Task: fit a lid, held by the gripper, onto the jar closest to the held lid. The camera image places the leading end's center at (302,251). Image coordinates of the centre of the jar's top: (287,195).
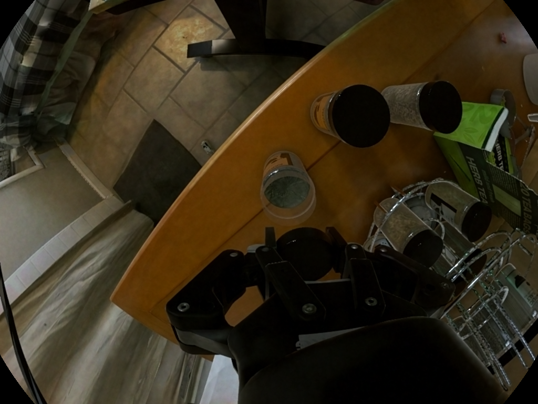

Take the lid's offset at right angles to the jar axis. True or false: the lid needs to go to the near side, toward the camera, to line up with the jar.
True
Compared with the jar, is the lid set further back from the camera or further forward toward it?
Further back
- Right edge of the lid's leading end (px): (332,245)
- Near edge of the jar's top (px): (282,168)
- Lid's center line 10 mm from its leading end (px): (304,261)
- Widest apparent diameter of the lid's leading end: 60 px
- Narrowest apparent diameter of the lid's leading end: 45 px
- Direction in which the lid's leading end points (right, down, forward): [0.00, -0.46, 0.89]
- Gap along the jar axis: 30.3 mm
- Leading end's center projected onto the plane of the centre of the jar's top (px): (298,230)
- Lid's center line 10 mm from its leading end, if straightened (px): (304,260)
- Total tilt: 3°
